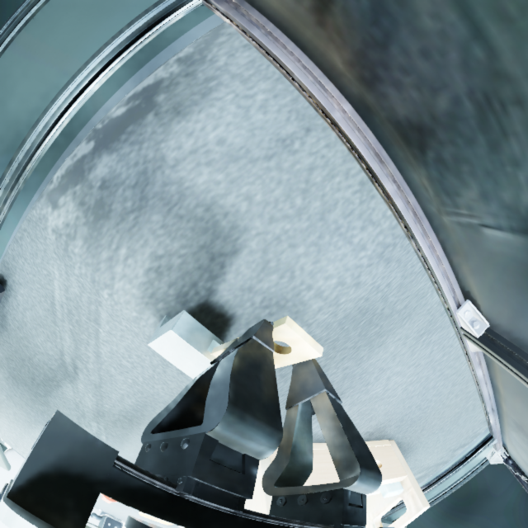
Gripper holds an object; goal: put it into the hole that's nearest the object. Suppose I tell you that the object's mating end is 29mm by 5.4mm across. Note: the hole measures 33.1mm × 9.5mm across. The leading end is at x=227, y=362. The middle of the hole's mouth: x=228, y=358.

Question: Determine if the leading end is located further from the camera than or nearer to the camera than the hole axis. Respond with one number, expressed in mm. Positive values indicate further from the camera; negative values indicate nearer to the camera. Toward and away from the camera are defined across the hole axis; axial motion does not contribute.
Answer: -1.8
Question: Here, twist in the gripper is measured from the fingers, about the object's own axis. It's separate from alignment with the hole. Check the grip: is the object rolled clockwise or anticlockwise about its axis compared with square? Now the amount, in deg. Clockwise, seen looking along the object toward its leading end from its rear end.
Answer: anticlockwise, 1.2°
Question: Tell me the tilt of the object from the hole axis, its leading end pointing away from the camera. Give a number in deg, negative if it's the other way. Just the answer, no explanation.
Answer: -0.4
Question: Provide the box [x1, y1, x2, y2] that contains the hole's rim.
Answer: [207, 339, 248, 376]
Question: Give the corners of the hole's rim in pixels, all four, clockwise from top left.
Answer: x=213, y=339, x=248, y=365, x=243, y=376, x=207, y=350
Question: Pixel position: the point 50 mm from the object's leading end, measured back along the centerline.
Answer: x=277, y=346
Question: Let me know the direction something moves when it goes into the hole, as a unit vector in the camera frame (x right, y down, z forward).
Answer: [-0.64, 0.43, 0.63]
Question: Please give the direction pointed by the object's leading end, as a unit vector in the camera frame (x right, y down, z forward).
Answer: [-0.65, 0.43, 0.63]
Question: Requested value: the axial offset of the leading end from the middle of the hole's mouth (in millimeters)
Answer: 0.3 mm
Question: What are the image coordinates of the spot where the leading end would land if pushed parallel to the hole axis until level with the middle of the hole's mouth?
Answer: x=227, y=362
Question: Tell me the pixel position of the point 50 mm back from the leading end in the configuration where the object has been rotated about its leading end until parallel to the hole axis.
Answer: x=277, y=346
